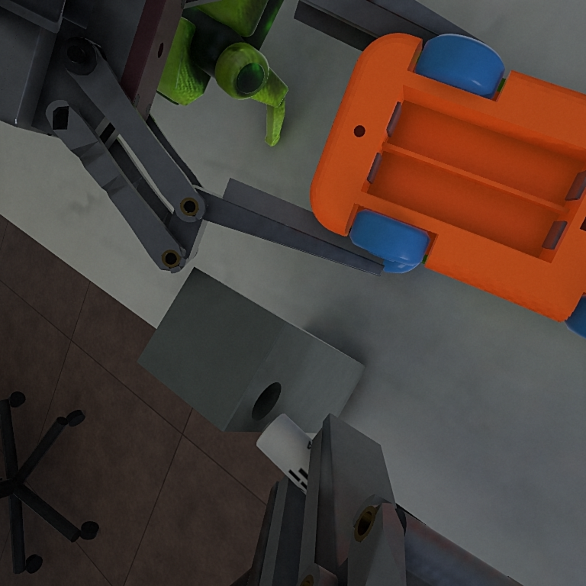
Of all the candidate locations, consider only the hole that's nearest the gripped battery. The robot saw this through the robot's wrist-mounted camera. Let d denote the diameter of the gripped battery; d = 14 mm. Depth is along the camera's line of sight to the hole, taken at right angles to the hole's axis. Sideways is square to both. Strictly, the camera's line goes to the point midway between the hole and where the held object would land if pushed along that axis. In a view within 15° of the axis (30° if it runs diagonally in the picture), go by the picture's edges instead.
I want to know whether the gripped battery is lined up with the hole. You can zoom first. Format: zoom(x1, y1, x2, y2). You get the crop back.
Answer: zoom(220, 330, 360, 470)
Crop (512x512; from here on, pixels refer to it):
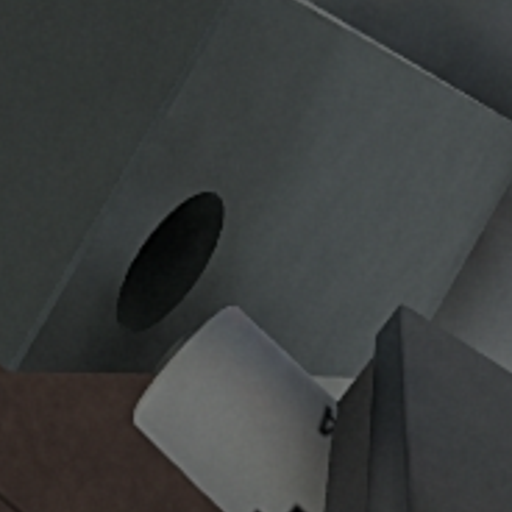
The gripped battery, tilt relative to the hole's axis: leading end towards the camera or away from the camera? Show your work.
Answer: If it were straight, the gripped battery would be seen about 68° from end-on
It's seen about 82° from end-on
Its rear end leans 82 - 68 = 14° away from the camera, so its leading end points towards the camera
Answer: towards
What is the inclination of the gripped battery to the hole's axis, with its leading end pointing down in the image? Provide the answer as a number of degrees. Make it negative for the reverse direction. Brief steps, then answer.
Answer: Leading end at (172, 351)
10 mm back along its center line: (251, 427)
If it were straight, that would be at (255, 413)
The difference has a component of 13.9 px down in the image
At about 11.37 px/mm, that's 13.9 / 11.37 = 1.2 mm
Its rear end leans asin(1.2 / 10) = 7° that way, so its leading end points up in the image
Answer: -7
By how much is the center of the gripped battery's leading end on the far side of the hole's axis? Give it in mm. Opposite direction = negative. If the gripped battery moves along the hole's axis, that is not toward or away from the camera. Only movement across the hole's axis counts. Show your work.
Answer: Leading end at (172, 351), hole at (171, 262)
Gap along the axis ≈ 3.6 mm
Pushed straight in, it lands at (144, 329)
Its miss has a component of 16.6 px away from the camera
Scale that way ≈ 4.23 px/mm
Offset = 16.6 / 4.23 = 3.9 mm
Answer: 3.9
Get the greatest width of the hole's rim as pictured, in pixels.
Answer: 165
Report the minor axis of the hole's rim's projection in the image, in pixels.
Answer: 65
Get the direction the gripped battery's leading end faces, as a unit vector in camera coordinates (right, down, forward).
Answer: [-0.74, -0.61, 0.28]
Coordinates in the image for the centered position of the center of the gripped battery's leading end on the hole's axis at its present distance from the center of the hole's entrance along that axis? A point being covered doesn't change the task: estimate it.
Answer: (200, 283)
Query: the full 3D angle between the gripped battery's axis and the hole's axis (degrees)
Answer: 15
